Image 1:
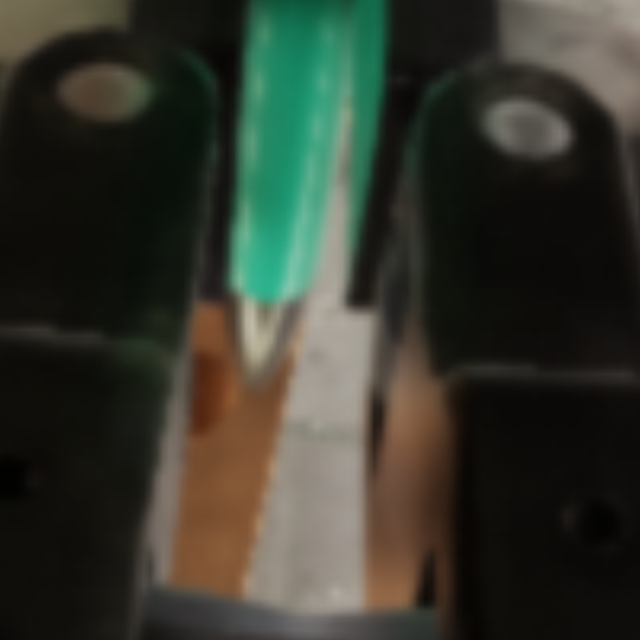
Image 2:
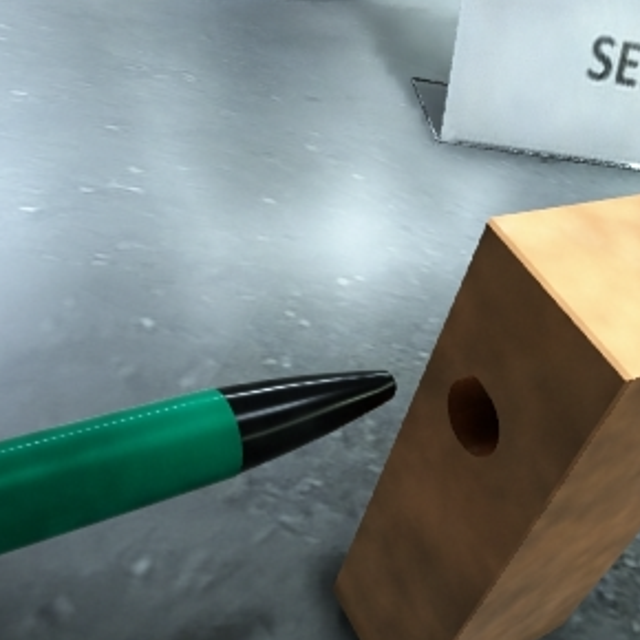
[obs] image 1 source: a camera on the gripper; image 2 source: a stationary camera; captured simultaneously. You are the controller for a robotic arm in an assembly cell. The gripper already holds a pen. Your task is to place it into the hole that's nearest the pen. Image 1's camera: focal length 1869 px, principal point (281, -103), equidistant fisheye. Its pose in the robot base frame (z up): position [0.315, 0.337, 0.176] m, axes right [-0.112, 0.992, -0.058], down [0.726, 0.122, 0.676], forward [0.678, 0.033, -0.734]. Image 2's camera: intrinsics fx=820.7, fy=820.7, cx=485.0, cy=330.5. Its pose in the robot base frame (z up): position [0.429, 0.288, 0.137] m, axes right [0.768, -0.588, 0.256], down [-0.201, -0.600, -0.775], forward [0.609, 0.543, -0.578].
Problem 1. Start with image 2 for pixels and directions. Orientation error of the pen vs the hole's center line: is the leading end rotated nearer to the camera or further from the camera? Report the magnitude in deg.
3 deg further
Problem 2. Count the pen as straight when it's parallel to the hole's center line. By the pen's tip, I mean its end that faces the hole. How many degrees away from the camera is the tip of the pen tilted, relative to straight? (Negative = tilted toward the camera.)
3°
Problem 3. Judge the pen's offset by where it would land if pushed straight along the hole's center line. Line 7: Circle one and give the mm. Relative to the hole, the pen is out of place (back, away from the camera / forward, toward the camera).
Back, away from the camera, 1.6 mm
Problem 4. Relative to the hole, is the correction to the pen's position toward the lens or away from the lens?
Toward the lens
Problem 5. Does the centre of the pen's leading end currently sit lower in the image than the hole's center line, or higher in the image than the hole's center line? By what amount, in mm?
7.0 mm higher
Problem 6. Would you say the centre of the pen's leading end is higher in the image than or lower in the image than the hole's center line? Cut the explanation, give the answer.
Higher
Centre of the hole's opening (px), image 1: (187, 391)
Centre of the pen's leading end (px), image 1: (253, 376)
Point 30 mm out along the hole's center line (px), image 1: (210, 230)
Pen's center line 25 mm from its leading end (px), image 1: (270, 242)
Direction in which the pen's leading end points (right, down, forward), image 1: [-0.08, 0.71, 0.70]
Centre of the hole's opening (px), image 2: (472, 415)
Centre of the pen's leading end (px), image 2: (389, 383)
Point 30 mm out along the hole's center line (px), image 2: (256, 488)
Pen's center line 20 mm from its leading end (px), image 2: (240, 427)
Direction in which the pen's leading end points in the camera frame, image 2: [0.74, -0.20, 0.64]
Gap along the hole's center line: 9.6 mm
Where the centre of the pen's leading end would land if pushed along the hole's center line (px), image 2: (450, 366)
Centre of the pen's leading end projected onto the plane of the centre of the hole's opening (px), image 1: (244, 422)
